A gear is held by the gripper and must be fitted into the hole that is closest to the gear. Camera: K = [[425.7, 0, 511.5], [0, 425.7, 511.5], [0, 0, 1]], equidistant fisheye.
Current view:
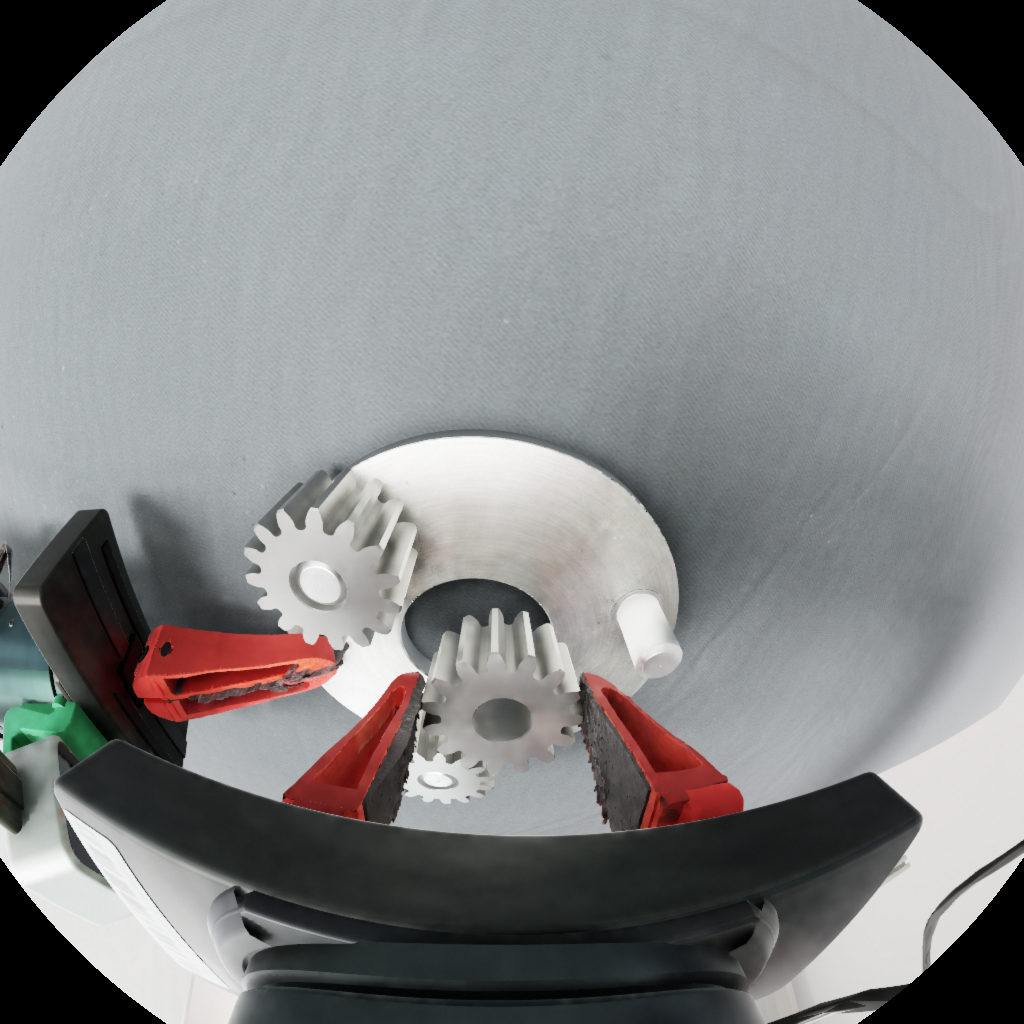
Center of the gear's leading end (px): (501, 669)
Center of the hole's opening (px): (476, 641)
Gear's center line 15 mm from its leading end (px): (502, 697)
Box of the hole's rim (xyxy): [400, 579, 553, 689]
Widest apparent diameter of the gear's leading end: 136 px
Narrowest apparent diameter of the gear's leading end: 112 px
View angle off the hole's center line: 43 degrees
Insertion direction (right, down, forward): [-0.04, -0.44, 0.90]
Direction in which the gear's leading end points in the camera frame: [-0.03, -0.21, 0.98]
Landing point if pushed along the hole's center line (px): (500, 641)
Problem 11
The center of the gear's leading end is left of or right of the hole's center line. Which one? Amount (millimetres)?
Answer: 8.1 mm right
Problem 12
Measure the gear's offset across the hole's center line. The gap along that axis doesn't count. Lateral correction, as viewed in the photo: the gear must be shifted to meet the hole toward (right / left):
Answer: Left
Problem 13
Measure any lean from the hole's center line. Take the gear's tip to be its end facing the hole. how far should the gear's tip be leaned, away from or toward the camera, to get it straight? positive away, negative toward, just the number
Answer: -14°
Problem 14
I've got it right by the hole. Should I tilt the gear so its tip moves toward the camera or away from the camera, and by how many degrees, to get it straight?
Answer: Tip toward the camera, 14°
